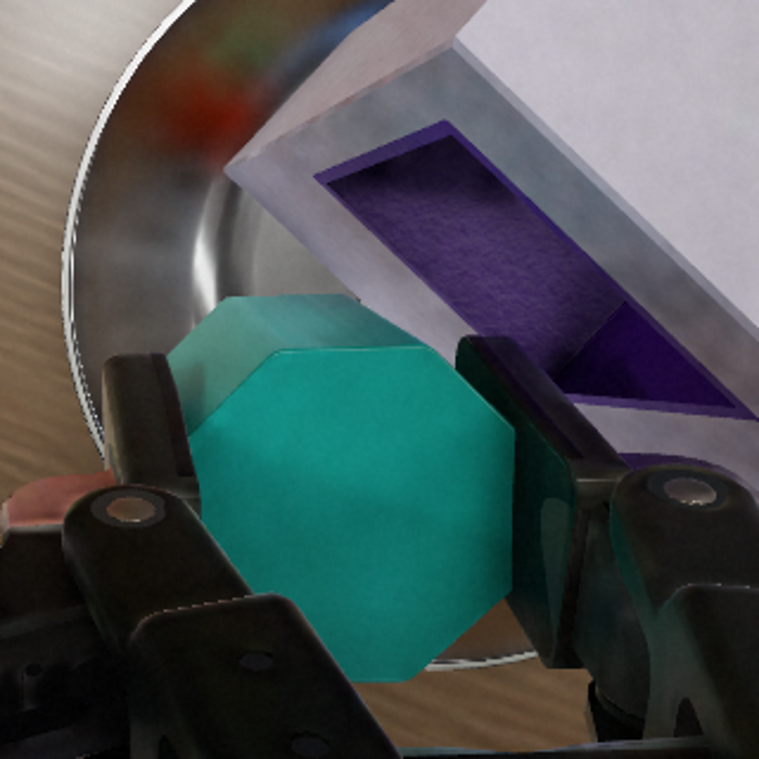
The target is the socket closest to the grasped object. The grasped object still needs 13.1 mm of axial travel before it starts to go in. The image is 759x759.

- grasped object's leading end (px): [427, 359]
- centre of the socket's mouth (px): [504, 281]
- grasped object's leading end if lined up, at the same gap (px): [431, 361]
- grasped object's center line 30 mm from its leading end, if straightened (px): [257, 545]
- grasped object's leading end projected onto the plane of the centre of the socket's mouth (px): [501, 278]
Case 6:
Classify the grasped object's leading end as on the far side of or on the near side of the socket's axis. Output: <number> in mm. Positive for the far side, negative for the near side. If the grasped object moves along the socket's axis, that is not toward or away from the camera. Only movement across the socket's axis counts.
0
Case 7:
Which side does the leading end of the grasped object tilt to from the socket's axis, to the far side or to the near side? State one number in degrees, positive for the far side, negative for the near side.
-9.7
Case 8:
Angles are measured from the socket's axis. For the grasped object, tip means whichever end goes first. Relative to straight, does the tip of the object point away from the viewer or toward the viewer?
toward
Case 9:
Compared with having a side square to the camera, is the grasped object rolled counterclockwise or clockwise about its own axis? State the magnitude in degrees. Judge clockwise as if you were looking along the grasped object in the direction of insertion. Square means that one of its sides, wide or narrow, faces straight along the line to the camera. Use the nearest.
clockwise, 18.3°
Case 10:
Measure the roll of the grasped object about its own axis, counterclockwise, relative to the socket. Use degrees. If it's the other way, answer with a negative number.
-3.2
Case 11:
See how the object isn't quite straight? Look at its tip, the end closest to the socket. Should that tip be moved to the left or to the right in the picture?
Left
